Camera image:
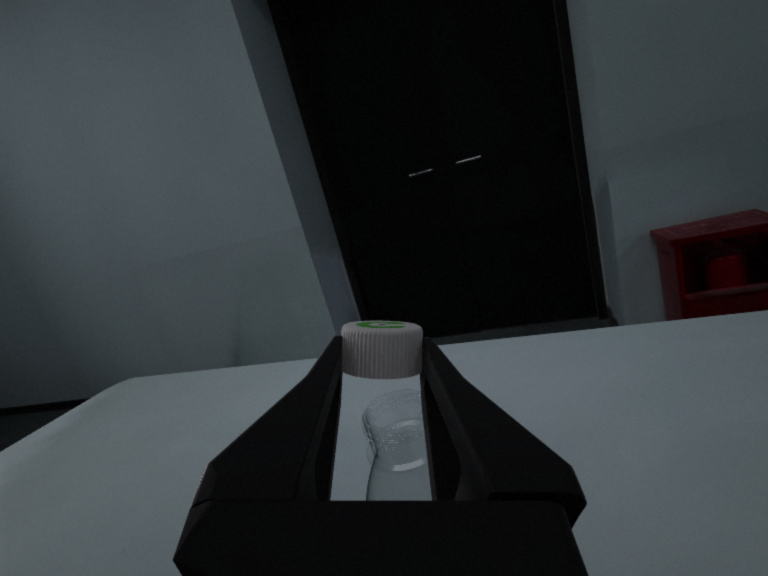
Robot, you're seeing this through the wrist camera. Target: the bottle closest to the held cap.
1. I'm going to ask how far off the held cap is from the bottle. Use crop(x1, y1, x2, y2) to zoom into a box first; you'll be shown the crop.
crop(320, 320, 480, 480)
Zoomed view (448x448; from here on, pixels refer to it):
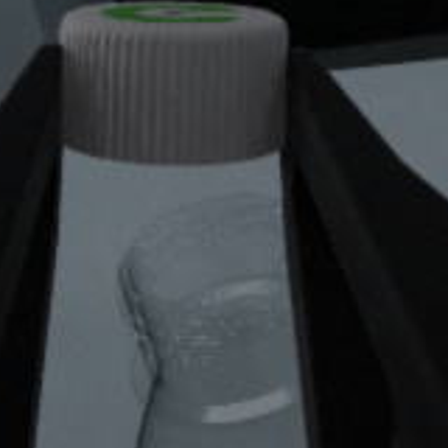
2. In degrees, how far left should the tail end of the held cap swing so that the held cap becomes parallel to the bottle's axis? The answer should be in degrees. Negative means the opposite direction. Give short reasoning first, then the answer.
Bottom at [172, 136]
10 mm back along its center line: [173, 64]
If it were straight, that would be at [153, 71]
The difference has a component of 21.7 px right
At about 7.35 px/mm, that's 21.7 / 7.35 = 3.0 mm
Its tail end leans asin(3.0 / 10) = 17° that way, so its bottom points left
Answer: 17
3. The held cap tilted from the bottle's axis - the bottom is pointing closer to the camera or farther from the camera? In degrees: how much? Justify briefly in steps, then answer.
If it were straight, the held cap would be seen about 65° from end-on
It's seen about 77° from end-on
Its tail end leans 77 - 65 = 12° farther from the camera, so its bottom points closer to the camera
Answer: 12 degrees closer
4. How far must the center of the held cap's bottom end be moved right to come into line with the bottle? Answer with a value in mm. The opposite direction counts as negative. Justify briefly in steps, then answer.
Bottom at [172, 136], bottle at [210, 245]
Gap along the axis ≈ 17.6 mm
Pushed straight on, it lands at [204, 246]
Its miss has a component of 6.7 px left
Scale that way ≈ 7.09 px/mm
Offset = 6.7 / 7.09 = 0.9 mm
Answer: 0.9
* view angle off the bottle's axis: 59 degrees
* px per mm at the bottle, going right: 7.1
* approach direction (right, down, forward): [0.26, 0.93, 0.25]
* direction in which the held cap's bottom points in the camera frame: [-0.02, 1.00, 0.03]
